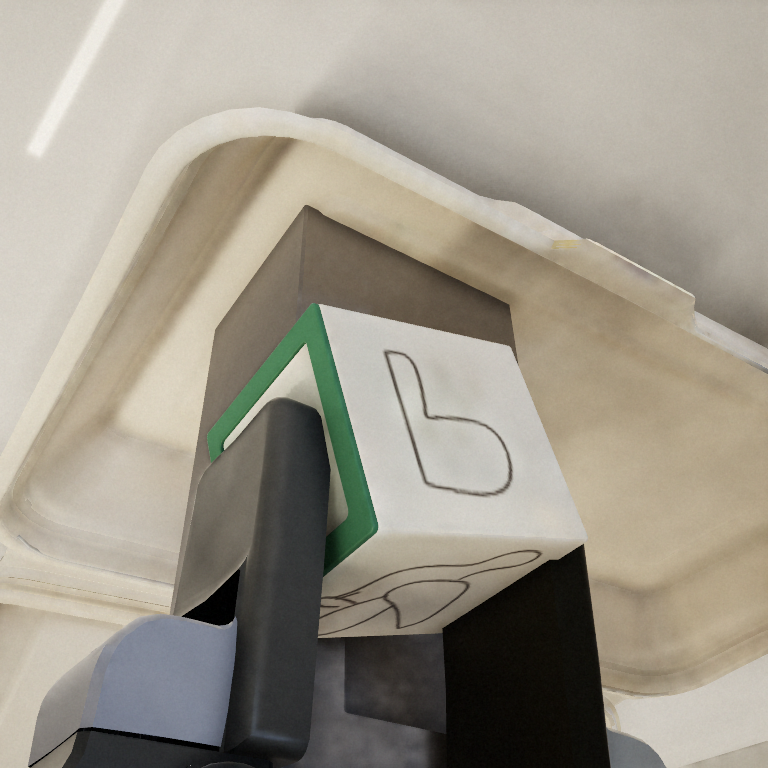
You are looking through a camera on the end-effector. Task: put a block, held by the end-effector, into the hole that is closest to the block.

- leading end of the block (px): (325, 535)
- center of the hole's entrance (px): (440, 627)
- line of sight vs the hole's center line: 43°
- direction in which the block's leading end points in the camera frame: [-0.54, 0.56, 0.63]
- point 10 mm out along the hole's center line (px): (483, 601)
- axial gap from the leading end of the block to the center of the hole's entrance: 3 mm
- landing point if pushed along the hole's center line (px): (313, 546)

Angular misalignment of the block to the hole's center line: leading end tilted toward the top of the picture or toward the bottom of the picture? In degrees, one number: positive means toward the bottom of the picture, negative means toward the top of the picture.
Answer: 1

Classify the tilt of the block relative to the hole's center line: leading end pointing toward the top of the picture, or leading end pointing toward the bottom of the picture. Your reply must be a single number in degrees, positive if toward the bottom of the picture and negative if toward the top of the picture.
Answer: 1

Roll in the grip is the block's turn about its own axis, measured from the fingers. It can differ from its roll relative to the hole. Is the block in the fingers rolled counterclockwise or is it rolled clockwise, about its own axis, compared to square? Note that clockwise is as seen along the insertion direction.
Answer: counterclockwise

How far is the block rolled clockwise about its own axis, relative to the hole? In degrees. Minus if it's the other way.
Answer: -15

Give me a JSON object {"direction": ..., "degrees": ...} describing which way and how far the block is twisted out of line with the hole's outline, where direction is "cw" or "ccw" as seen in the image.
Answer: {"direction": "ccw", "degrees": 15}

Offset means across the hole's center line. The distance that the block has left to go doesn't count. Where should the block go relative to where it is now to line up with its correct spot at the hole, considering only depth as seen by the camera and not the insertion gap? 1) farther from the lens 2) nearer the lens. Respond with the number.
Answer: 1

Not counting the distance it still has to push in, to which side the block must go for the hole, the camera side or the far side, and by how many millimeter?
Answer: To the far side, 11 mm.
